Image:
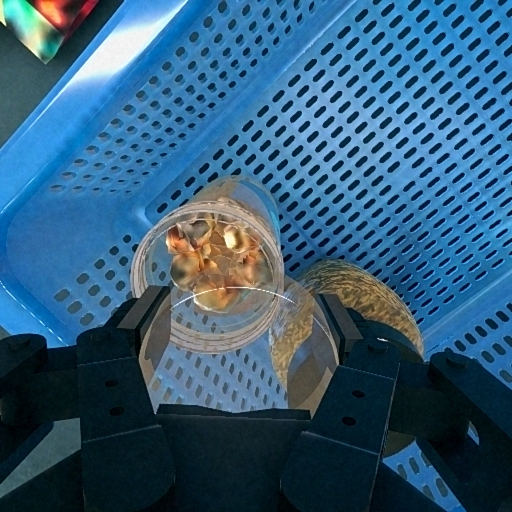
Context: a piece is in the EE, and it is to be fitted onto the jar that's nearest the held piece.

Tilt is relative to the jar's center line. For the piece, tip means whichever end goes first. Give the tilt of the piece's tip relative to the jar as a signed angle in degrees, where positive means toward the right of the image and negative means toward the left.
-3.1°
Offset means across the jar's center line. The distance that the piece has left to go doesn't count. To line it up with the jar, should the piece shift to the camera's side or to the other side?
the camera's side
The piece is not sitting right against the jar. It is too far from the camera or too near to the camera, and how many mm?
Too far from the camera, by 6.3 mm.
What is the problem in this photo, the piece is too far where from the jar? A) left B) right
B
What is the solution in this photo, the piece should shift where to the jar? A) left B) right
A
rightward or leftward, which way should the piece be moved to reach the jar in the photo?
leftward
